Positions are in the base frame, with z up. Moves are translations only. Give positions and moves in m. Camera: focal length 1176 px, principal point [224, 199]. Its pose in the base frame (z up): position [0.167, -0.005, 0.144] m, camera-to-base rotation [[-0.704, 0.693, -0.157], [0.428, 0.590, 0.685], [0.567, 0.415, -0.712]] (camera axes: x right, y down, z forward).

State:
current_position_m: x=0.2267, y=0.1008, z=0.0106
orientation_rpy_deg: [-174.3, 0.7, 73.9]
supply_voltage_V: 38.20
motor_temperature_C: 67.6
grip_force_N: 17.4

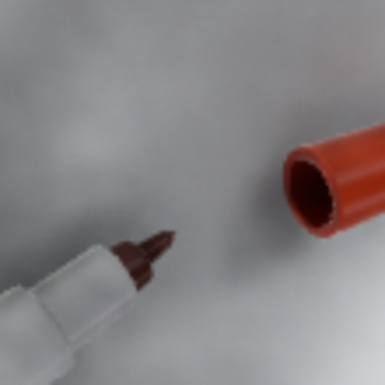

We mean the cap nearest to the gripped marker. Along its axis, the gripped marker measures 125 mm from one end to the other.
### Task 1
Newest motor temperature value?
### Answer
67.6 C

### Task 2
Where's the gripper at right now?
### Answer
x=0.2267, y=0.1008, z=0.0106

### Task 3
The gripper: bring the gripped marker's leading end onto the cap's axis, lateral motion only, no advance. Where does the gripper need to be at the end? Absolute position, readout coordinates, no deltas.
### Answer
x=0.2276, y=0.1023, z=0.0112
